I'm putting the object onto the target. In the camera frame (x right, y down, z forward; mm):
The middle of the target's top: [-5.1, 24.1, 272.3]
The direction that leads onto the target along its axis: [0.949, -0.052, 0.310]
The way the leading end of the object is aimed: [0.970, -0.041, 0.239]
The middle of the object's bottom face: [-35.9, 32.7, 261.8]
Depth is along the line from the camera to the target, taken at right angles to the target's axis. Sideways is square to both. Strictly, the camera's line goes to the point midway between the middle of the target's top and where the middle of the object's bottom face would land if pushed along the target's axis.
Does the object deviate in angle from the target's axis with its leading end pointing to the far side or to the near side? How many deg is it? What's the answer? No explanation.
Near side, 4°

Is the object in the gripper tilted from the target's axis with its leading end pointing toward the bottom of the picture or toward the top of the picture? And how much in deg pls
Down, 1°

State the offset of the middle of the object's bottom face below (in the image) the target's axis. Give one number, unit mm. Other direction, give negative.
6.9
